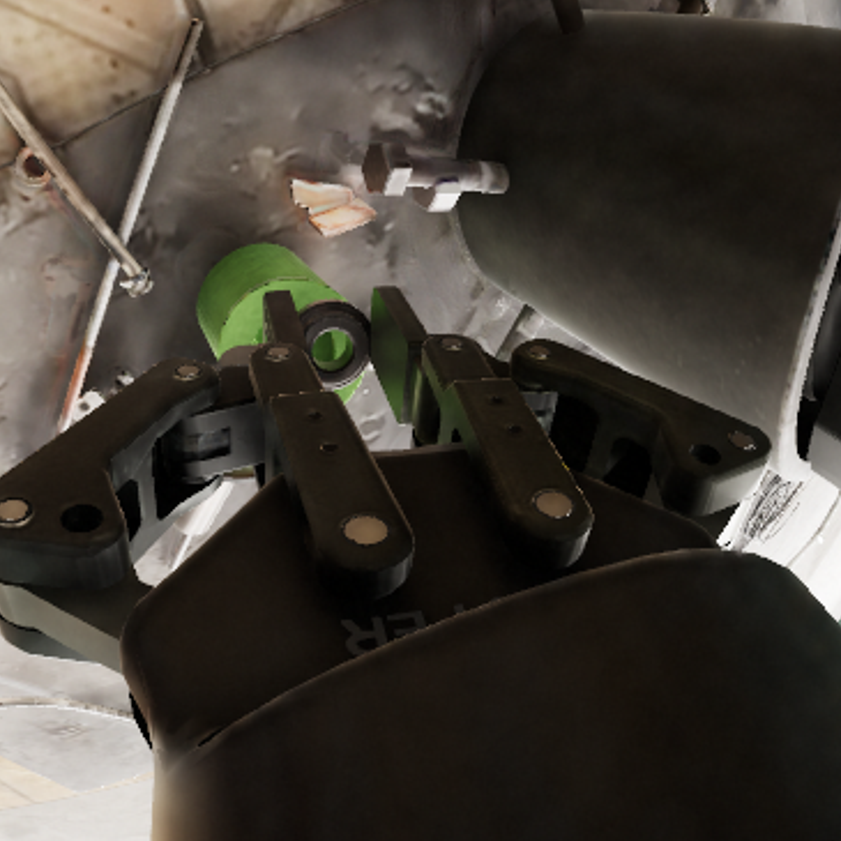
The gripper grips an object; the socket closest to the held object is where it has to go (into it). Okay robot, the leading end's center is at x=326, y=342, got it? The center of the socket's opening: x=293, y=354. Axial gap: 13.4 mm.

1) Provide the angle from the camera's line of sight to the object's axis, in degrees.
16°
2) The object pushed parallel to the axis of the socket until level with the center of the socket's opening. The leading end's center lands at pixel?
x=321, y=335
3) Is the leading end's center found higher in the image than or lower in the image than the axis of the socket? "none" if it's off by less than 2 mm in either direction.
higher
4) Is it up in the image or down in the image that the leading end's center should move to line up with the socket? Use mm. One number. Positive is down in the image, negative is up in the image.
5.8
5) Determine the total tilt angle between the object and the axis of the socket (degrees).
5°
